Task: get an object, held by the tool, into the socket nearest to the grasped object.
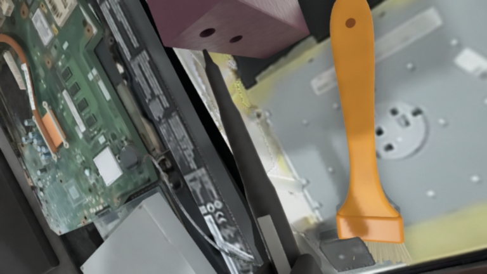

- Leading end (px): x=204, y=50
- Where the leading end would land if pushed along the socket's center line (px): x=199, y=36
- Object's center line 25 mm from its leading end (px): x=231, y=118
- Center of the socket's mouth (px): x=207, y=32
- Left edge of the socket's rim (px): x=199, y=35
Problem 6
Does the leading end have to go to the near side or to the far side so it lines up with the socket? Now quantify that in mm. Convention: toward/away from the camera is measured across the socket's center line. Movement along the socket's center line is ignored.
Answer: 0.2 mm to the near side
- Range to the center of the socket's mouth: 9.0 cm
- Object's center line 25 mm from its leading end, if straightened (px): x=231, y=120
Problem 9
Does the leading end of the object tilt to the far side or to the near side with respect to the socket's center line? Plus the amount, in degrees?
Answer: 8° to the far side
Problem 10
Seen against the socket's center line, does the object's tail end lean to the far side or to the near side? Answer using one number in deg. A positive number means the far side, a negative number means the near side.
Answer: -8
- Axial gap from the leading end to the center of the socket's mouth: 4.9 mm
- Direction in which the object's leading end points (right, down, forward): [-0.37, -0.92, 0.12]
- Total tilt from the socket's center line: 8°
